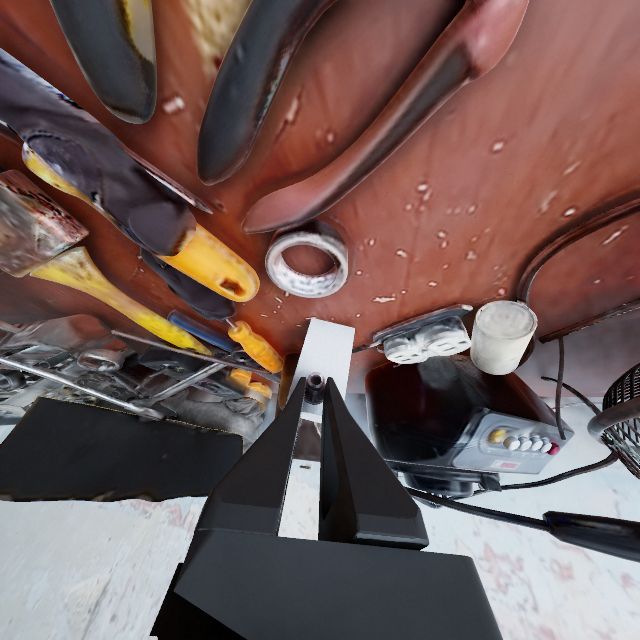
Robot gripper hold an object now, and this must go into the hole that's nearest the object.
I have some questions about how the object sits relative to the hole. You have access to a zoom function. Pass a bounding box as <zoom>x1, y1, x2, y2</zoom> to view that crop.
<zoom>250, 350, 350, 450</zoom>
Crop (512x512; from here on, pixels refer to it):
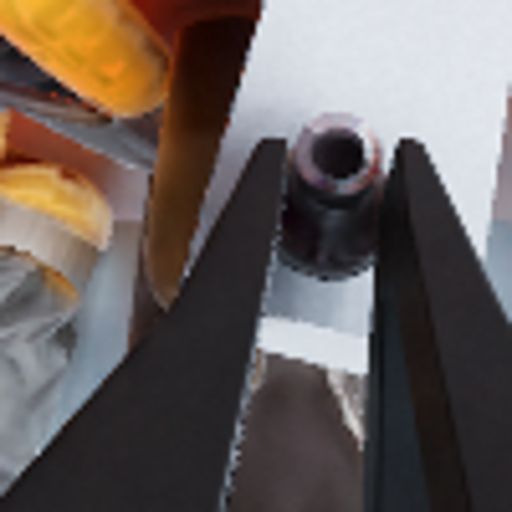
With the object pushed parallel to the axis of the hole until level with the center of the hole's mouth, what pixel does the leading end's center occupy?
[325, 224]
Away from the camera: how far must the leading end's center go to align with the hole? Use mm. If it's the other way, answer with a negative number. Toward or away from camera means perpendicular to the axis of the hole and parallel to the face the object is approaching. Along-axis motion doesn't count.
1.8
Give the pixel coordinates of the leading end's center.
[327, 218]
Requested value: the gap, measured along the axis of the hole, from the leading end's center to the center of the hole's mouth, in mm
3.2 mm
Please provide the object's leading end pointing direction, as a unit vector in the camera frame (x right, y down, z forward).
[-0.10, 0.58, 0.81]
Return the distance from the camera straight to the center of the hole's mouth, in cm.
15.5 cm
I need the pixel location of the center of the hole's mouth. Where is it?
[327, 211]
